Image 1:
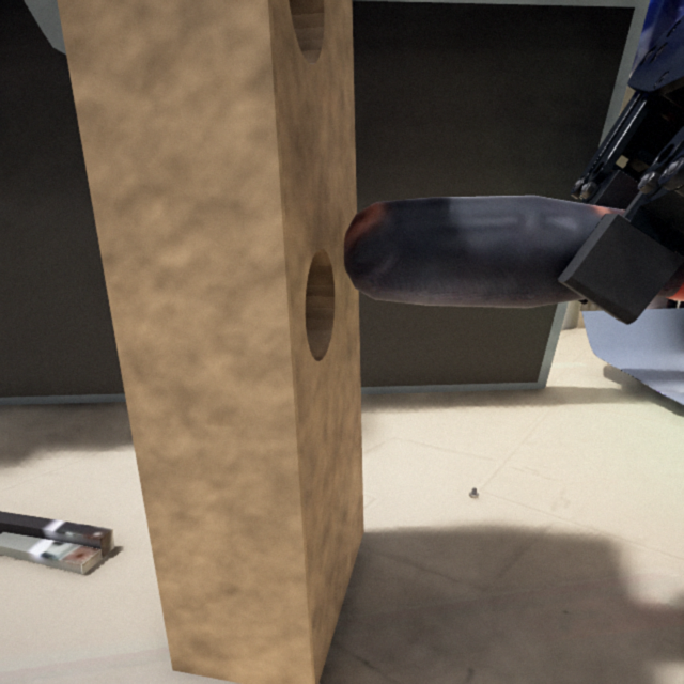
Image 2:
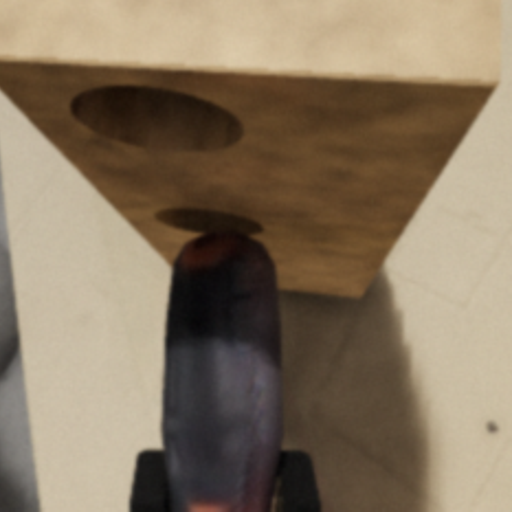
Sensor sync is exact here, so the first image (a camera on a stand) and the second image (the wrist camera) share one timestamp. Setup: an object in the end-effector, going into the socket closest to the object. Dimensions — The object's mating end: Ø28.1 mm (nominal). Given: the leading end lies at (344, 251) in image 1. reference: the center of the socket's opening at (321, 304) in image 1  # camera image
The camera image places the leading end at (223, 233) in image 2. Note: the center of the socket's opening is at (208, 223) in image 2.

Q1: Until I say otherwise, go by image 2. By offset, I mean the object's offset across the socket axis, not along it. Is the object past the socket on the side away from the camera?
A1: No
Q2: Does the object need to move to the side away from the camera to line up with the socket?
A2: Yes
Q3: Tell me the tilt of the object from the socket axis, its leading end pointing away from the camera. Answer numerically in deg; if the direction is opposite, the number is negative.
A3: 0
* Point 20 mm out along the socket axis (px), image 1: (396, 307)
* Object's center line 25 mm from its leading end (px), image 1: (439, 252)
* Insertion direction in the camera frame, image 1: [-0.97, -0.05, 0.22]
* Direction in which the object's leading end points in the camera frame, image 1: [-0.99, -0.02, 0.10]
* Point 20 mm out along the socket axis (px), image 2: (199, 296)
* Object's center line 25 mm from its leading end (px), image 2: (224, 334)
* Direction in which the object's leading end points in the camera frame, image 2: [0.01, -0.97, 0.26]
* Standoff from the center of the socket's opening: 5.2 mm
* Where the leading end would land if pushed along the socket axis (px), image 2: (225, 212)
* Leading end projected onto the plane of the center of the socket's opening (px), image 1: (325, 251)
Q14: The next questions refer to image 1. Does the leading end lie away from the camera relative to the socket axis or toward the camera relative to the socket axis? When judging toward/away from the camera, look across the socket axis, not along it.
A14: Away
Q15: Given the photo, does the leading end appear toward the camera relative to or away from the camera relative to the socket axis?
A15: Away
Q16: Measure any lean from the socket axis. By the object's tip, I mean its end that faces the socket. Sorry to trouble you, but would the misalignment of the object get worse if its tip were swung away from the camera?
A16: No
